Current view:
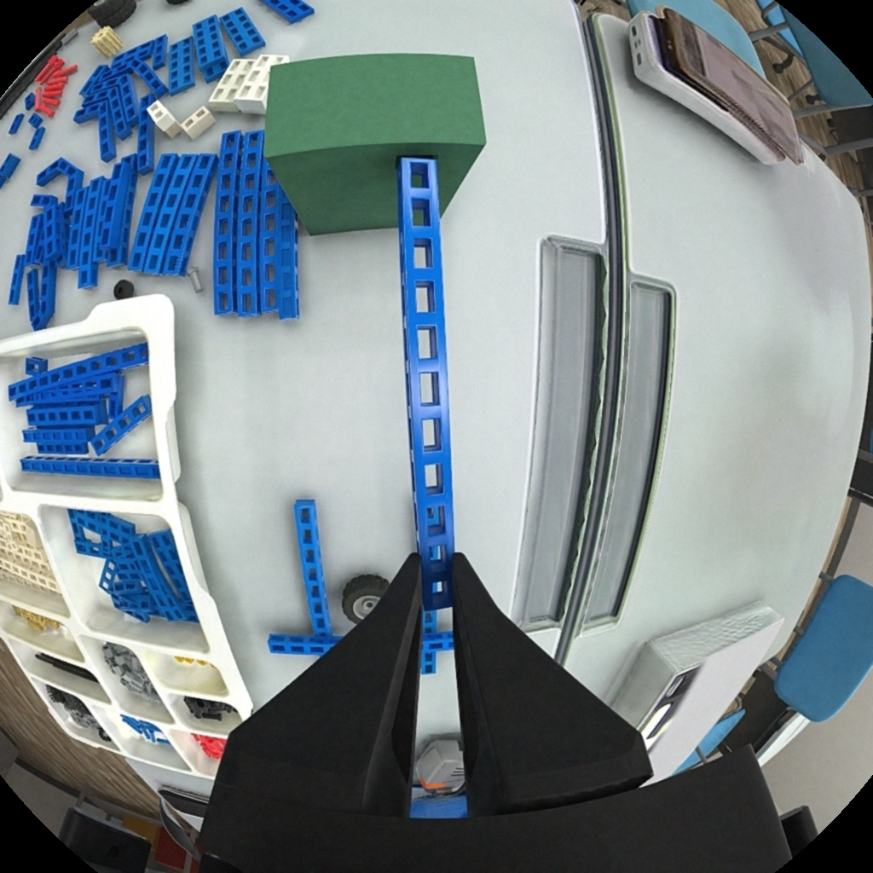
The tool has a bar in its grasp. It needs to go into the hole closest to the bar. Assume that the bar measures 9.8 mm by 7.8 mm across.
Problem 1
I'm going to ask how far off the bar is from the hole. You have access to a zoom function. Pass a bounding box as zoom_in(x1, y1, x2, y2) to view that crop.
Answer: zoom_in(320, 100, 530, 310)
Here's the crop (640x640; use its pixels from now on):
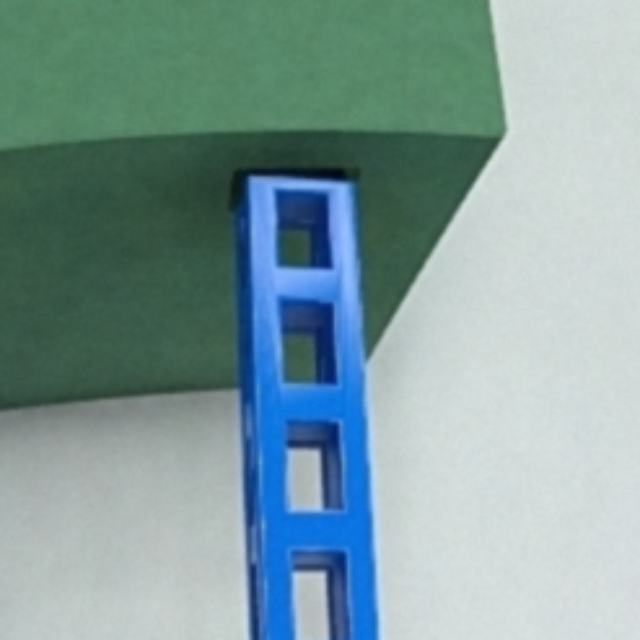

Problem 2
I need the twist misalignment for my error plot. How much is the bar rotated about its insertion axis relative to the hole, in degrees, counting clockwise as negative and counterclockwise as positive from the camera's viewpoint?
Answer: -4.3°

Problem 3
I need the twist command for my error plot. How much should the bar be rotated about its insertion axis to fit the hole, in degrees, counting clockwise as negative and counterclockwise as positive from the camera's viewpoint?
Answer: 4.3°

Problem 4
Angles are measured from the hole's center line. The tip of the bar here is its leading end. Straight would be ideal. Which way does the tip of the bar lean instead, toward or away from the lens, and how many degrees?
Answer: Away from the lens, 4.9°

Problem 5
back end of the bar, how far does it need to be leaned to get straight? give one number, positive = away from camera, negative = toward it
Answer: +4.9°

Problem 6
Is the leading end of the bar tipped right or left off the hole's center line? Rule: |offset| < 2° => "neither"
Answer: neither

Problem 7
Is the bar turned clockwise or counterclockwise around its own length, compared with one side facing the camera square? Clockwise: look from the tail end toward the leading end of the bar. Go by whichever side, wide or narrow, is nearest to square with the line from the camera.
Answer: clockwise

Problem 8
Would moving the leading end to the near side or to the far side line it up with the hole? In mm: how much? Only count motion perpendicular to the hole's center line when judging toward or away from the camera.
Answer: 6.2 mm to the far side

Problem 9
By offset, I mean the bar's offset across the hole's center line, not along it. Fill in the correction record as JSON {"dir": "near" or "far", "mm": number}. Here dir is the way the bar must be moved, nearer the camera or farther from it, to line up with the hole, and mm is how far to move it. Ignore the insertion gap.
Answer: {"dir": "far", "mm": 6.2}

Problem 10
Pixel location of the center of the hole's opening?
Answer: (292, 190)

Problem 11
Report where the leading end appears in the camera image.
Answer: (293, 196)

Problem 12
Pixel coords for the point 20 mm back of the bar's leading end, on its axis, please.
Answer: (301, 384)

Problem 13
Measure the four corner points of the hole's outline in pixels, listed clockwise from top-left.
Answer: (233, 169), (362, 167), (346, 210), (226, 213)

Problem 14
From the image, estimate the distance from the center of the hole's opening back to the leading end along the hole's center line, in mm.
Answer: 3.9

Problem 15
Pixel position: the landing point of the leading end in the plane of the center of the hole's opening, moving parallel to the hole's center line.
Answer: (290, 162)
